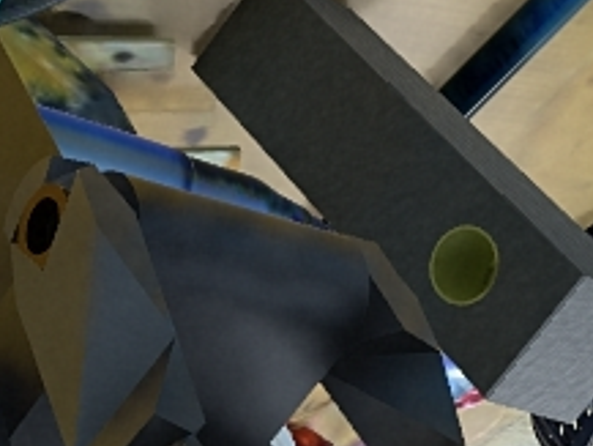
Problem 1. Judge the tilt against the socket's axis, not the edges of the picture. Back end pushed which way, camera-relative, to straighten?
Toward the camera.
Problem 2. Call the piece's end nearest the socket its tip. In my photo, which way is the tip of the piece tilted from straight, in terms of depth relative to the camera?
Toward the camera
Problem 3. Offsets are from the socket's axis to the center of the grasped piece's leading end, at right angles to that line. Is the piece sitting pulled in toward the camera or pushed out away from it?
Pushed out away from the camera, 8 mm.
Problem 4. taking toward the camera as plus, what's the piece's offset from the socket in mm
-8 mm
